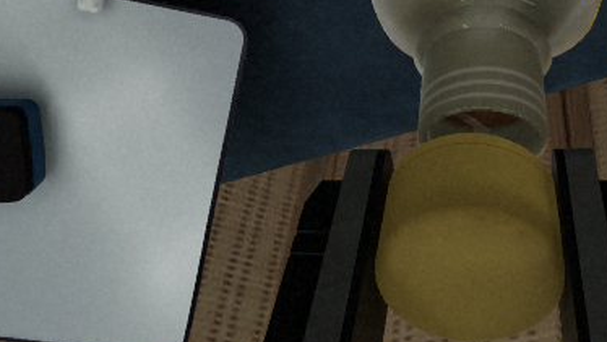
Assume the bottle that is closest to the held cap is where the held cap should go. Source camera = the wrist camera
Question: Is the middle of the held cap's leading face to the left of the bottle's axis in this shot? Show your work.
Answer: Leading end at [472, 198], bottle at [482, 142]
Gap along the axis ≈ 12.9 mm
Pushed straight on, it lands at [473, 137]
Its miss has a component of 9.2 px left
Scale that way ≈ 5.09 px/mm
Offset = 9.2 / 5.09 = 1.8 mm
Answer: yes

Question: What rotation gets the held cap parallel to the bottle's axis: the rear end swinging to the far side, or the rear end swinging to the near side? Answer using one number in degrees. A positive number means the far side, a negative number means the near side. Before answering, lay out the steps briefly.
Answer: If it were straight, the held cap would be seen about 63° from end-on
It's seen about 44° from end-on
Its rear end leans 63 - 44 = 19° to the near side, so its leading end points to the far side
Answer: 19

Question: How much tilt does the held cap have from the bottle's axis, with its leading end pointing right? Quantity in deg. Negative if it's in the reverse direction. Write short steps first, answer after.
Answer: Leading end at [472, 198]
10 mm back along its center line: [470, 241]
If it were straight, that would be at [471, 252]
The difference has a component of 0.6 px left
At about 5.88 px/mm, that's 0.6 / 5.88 = 0.1 mm
Its rear end leans asin(0.1 / 10) = 1° that way, so its leading end points right
Answer: 1

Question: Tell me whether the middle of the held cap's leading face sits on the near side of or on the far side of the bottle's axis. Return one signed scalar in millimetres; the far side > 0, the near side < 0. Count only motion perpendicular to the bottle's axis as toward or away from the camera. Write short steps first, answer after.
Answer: Leading end at [472, 198], bottle at [482, 142]
Gap along the axis ≈ 12.9 mm
Pushed straight on, it lands at [473, 137]
Its miss has a component of 4.9 px to the near side
Scale that way ≈ 2.7 px/mm
Offset = 4.9 / 2.7 = 1.8 mm
Answer: -1.8
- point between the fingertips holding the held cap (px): [471, 208]
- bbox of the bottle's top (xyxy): [417, 105, 547, 174]
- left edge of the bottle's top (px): [416, 141]
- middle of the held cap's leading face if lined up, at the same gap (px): [481, 203]
